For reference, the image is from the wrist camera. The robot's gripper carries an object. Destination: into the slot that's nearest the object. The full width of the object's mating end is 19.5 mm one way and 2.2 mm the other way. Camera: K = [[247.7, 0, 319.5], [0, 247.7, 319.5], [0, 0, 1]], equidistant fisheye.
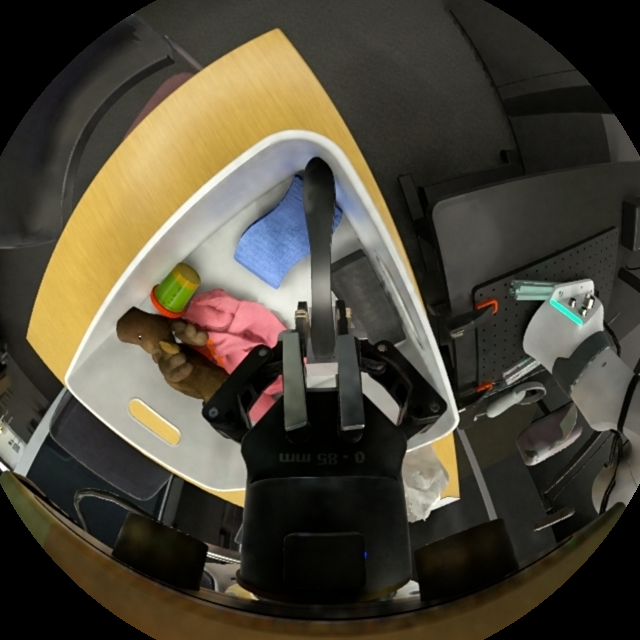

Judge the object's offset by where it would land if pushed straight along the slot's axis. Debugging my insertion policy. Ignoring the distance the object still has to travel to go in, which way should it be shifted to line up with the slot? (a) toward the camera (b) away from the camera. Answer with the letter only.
b
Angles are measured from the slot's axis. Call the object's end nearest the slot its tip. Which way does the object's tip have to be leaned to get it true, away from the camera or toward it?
Toward
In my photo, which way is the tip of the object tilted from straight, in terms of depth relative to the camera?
Away from the camera
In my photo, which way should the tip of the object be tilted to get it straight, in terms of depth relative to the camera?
Toward the camera
